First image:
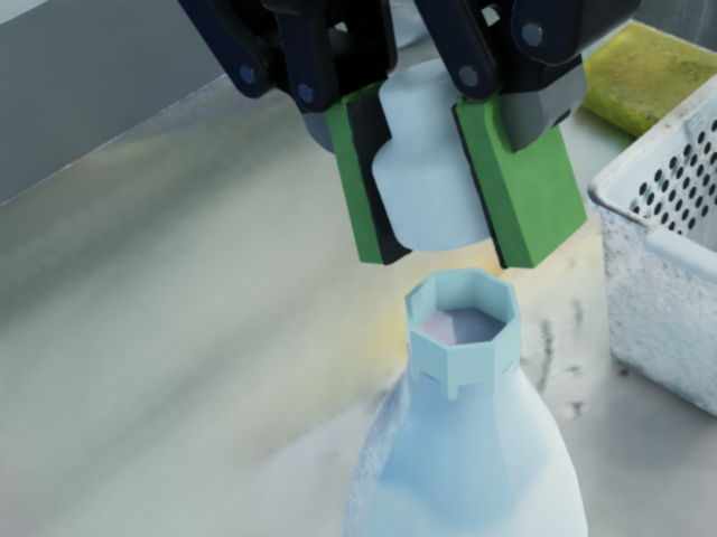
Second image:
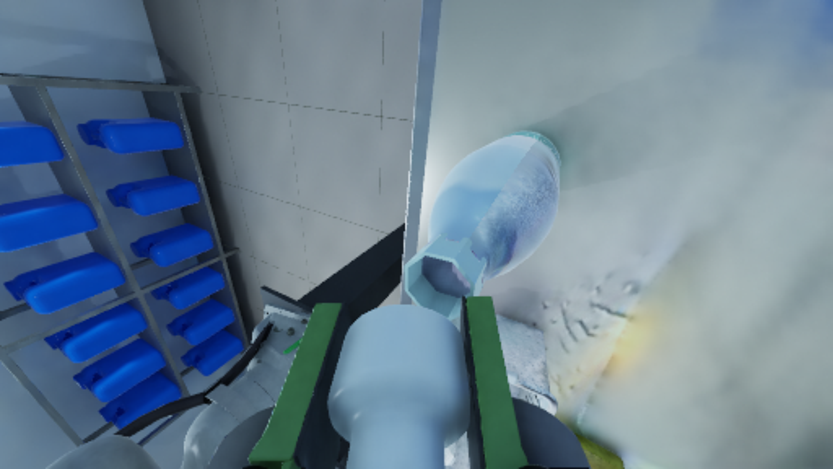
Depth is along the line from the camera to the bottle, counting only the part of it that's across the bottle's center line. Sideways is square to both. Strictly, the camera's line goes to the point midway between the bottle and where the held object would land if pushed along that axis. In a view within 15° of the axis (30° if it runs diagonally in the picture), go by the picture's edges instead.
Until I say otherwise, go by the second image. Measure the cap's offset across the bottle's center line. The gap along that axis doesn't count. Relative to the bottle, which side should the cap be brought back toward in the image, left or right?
Left

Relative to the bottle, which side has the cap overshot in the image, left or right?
Right

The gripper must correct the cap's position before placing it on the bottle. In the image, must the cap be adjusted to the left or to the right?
To the left

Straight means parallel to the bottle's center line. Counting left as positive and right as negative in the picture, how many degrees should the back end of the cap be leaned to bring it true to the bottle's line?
23.4°

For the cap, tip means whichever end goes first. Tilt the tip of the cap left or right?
Right

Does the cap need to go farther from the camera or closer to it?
Closer to the camera, by 2.8 mm.
